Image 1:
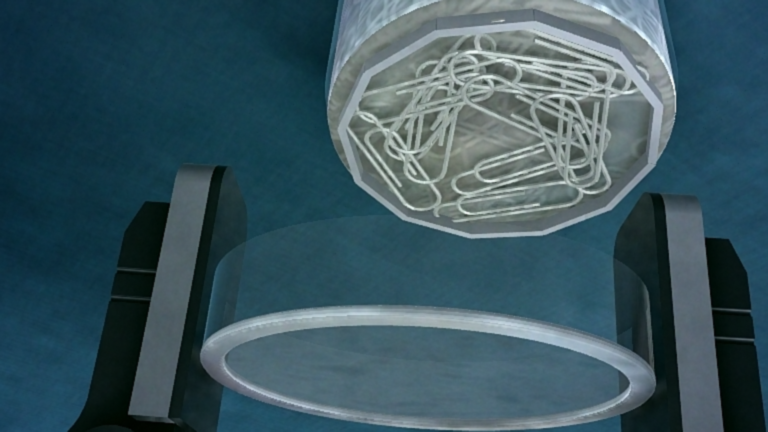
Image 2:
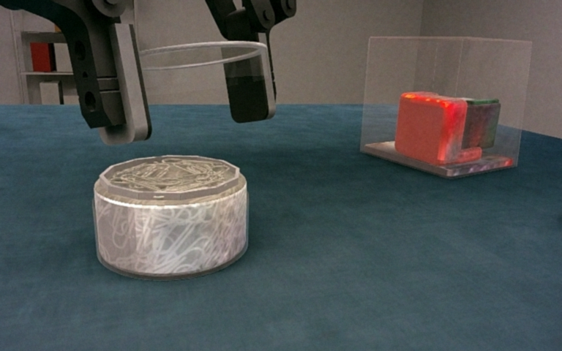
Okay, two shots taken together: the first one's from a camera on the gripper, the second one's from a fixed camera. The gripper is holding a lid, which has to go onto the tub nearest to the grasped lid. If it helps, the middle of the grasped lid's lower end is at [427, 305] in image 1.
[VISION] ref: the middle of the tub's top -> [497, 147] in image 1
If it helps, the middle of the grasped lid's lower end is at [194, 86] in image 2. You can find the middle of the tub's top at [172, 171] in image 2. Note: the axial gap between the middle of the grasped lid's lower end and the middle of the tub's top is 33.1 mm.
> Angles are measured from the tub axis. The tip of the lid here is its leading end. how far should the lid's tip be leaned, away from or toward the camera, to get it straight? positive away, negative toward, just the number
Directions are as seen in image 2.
+9°

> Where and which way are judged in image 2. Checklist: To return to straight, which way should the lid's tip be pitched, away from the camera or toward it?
The tip should be pitched 9° away from the camera.

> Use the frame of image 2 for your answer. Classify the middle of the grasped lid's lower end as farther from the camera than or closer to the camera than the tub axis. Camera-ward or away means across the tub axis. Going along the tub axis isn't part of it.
Farther

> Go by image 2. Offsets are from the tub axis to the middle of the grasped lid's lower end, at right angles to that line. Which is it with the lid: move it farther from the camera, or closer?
Move it closer to the camera, 5.4 mm.

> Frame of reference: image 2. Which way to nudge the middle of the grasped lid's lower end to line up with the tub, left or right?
Left

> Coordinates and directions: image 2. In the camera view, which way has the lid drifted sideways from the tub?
To the right

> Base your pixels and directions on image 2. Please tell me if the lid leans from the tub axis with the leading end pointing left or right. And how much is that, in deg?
Right, 8 degrees

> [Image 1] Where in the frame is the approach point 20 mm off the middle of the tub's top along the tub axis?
[498, 243]

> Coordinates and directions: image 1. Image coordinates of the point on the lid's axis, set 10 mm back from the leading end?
[424, 373]

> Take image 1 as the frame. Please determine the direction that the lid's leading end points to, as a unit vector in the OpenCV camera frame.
[0.07, -0.90, 0.42]

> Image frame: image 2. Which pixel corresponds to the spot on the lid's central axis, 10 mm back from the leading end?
[190, 61]

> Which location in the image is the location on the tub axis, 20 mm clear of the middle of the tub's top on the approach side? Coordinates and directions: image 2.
[171, 121]

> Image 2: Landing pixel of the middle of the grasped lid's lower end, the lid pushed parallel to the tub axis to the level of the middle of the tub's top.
[195, 167]

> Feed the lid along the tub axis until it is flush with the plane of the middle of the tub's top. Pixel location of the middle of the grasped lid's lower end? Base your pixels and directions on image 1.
[435, 135]

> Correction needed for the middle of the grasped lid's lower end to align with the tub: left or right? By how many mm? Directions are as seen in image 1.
Right, 10.4 mm

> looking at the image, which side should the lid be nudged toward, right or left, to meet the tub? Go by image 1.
right

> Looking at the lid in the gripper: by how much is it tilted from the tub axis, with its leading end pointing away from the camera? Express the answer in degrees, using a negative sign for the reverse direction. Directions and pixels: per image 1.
-12
